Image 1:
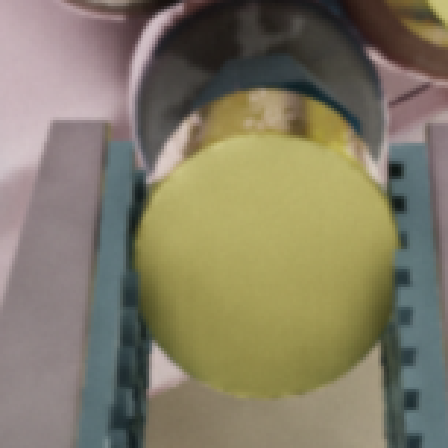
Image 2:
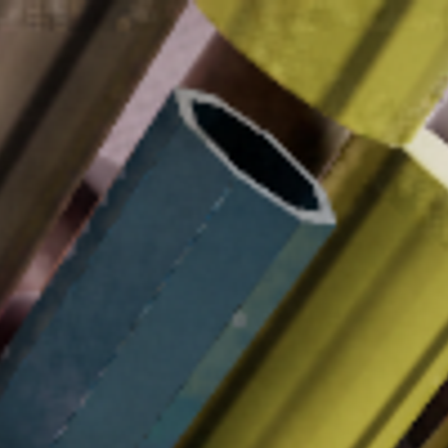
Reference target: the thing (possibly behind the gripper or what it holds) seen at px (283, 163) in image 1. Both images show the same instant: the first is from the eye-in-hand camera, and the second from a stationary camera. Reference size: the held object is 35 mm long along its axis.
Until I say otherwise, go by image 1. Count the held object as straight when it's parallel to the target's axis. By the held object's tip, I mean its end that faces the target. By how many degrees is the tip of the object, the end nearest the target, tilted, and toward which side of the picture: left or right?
3.1° to the right
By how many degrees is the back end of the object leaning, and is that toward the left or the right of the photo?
3.1°, toward the left.
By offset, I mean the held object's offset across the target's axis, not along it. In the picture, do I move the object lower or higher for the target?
Move it higher in the picture.
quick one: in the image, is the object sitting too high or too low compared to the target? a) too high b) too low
b
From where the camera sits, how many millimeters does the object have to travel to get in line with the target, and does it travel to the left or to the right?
2 mm, to the right
